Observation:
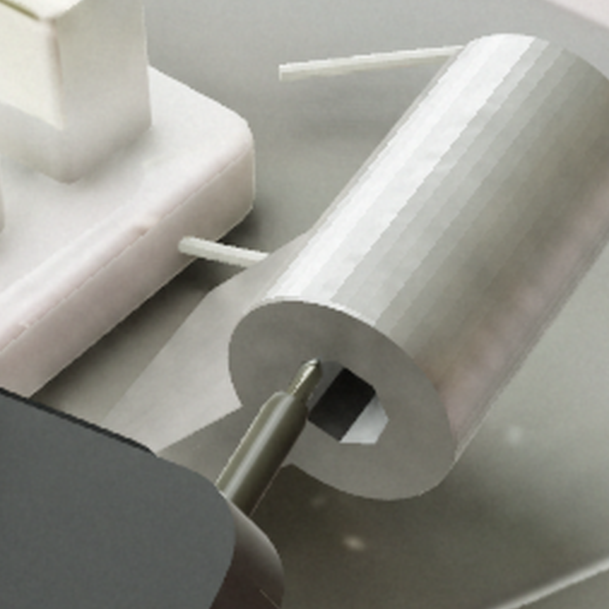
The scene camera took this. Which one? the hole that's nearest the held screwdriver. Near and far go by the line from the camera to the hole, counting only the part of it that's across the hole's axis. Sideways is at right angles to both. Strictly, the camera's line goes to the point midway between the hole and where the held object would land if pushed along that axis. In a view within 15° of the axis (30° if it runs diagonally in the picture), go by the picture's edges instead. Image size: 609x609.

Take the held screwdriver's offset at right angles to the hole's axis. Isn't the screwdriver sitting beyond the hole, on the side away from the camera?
No
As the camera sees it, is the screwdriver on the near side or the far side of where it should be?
the near side
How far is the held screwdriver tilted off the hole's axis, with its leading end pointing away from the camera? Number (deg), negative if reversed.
-12.1
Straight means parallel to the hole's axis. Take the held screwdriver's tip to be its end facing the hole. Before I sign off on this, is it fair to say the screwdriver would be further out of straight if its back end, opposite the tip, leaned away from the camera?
Yes
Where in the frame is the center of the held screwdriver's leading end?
[323, 353]
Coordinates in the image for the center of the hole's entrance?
[338, 402]
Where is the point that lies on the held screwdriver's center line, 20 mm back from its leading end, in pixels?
[243, 482]
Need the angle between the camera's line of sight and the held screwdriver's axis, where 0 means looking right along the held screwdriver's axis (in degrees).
63.4°
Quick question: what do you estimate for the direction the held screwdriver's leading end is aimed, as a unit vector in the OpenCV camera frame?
[0.48, -0.80, 0.37]
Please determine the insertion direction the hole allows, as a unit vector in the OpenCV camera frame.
[0.49, -0.67, 0.56]
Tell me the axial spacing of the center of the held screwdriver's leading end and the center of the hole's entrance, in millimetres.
0.3 mm
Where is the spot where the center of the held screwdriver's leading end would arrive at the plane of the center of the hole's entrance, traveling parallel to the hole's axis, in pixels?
[324, 351]
